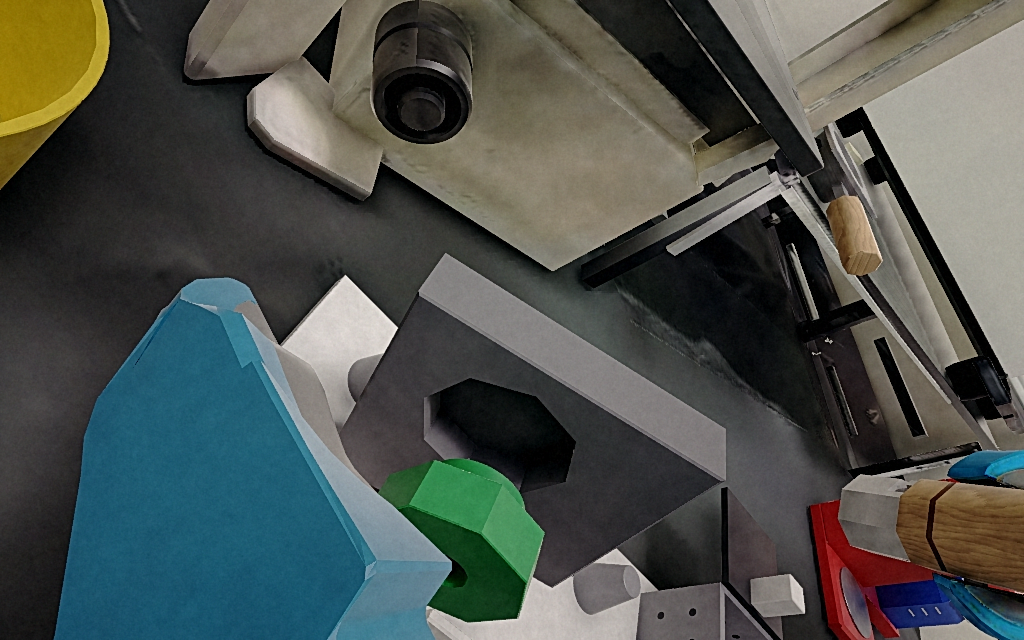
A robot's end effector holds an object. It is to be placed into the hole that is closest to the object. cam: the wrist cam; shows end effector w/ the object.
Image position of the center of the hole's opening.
(495, 440)

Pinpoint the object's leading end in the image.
(476, 494)

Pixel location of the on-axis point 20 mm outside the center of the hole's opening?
(474, 495)

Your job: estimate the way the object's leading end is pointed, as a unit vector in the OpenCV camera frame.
[0.33, -0.55, 0.77]

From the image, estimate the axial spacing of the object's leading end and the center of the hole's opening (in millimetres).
20

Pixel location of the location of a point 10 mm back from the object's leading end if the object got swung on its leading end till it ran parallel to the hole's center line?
(463, 526)

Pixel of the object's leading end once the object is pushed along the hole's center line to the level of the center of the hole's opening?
(497, 440)

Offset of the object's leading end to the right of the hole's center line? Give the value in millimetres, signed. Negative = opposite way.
0

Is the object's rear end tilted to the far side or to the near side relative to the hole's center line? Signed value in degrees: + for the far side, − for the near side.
-1
